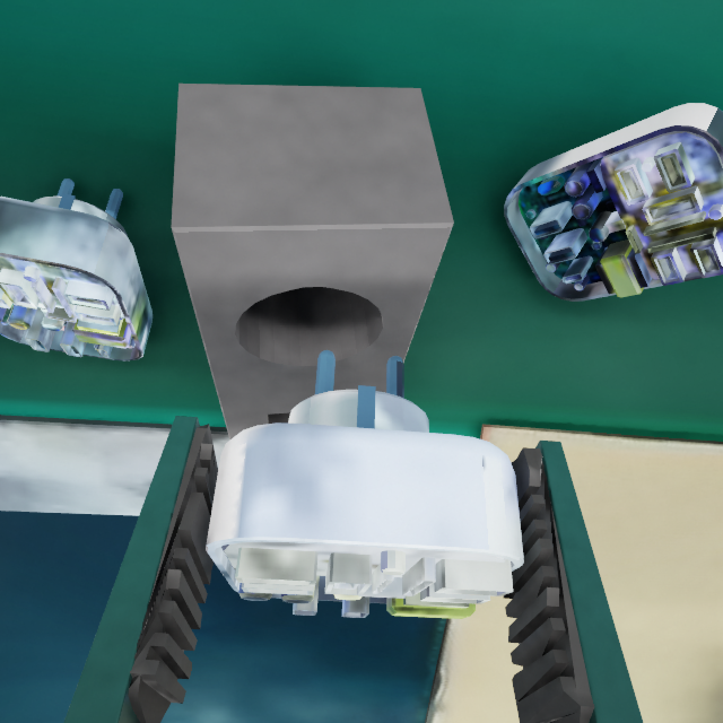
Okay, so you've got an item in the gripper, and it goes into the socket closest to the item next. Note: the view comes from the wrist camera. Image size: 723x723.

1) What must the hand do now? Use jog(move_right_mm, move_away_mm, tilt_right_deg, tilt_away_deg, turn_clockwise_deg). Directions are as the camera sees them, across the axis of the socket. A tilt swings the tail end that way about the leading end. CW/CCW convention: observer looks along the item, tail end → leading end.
jog(-13.2, -5.6, 8, 1, 0)
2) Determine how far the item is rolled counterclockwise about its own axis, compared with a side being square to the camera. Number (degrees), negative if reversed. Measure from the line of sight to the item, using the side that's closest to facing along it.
-5
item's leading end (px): (361, 354)
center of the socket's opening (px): (310, 331)
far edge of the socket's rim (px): (316, 365)
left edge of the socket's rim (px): (235, 338)
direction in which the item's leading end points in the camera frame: [0.03, -0.87, 0.49]
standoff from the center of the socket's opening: 5.9 mm
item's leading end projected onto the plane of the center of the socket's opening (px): (359, 336)
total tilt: 9°
